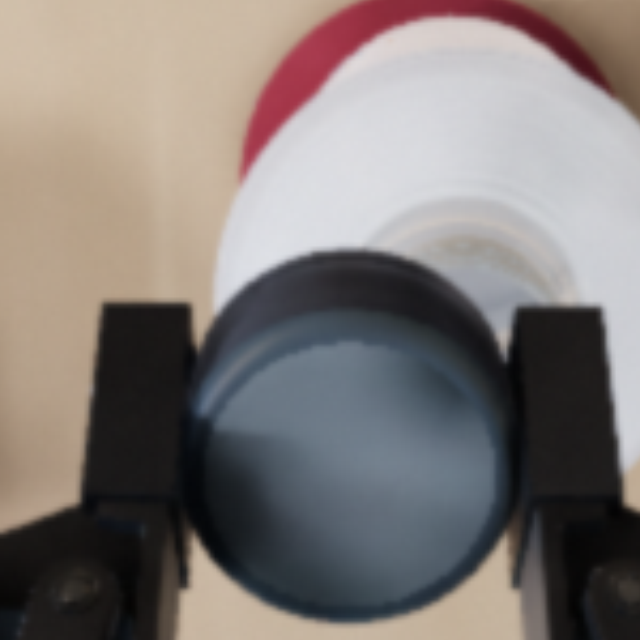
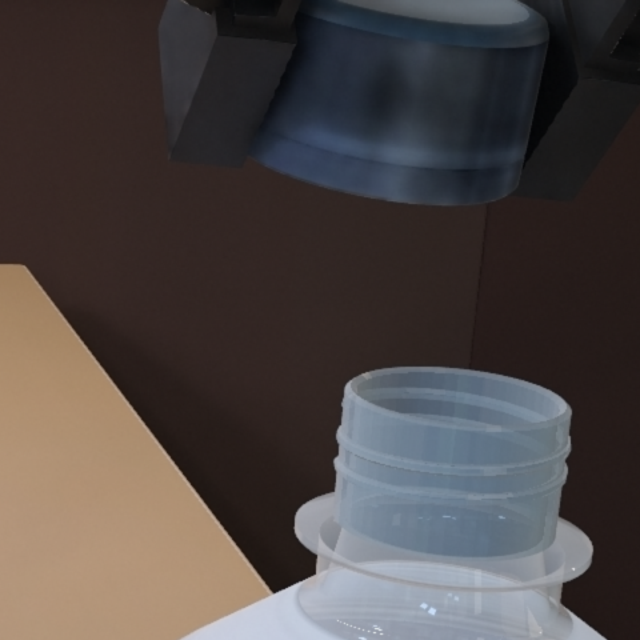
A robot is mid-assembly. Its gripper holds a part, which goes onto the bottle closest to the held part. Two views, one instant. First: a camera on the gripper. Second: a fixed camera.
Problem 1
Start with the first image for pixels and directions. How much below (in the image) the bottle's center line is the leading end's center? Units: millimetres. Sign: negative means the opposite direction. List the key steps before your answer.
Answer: Leading end at (350, 397), bottle at (463, 364)
Gap along the axis ≈ 25.0 mm
Pushed straight on, it lands at (362, 339)
Its miss has a component of 25.1 px up in the image
Scale that way ≈ 8.66 px/mm
Offset = 25.1 / 8.66 = 2.9 mm
Answer: -2.9
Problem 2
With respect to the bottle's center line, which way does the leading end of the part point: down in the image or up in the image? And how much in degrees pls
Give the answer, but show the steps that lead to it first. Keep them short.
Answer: Leading end at (350, 397)
10 mm back along its center line: (350, 441)
If it were straight, that would be at (343, 426)
The difference has a component of 15.1 px down in the image
At about 10.62 px/mm, that's 15.1 / 10.62 = 1.4 mm
Its rear end leans asin(1.4 / 10) = 8° that way, so its leading end points up in the image
Answer: 8° up
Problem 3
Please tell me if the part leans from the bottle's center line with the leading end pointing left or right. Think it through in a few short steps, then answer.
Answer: Leading end at (350, 397)
10 mm back along its center line: (350, 441)
If it were straight, that would be at (343, 426)
The difference has a component of 6.0 px right
At about 10.99 px/mm, that's 6.0 / 10.99 = 0.5 mm
Its rear end leans asin(0.5 / 10) = 3° that way, so its leading end points left
Answer: Left
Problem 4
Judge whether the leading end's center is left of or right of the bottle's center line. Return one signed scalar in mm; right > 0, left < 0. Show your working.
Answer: Leading end at (350, 397), bottle at (463, 364)
Gap along the axis ≈ 25.0 mm
Pushed straight on, it lands at (362, 339)
Its miss has a component of 100.7 px left
Scale that way ≈ 8.9 px/mm
Offset = 100.7 / 8.9 = 11.3 mm
Answer: -11.3
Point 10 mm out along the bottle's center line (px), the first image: (464, 387)
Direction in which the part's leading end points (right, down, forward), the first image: [-0.02, -0.31, 0.95]
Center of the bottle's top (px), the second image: (457, 394)
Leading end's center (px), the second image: (372, 159)
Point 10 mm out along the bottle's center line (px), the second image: (467, 305)
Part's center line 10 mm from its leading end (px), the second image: (391, 66)
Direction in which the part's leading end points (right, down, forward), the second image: [-0.15, 0.91, 0.40]
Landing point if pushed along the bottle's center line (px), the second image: (350, 387)
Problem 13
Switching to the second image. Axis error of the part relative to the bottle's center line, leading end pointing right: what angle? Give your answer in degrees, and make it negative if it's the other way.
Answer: -6
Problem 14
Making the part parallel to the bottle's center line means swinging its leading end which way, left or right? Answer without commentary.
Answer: Right
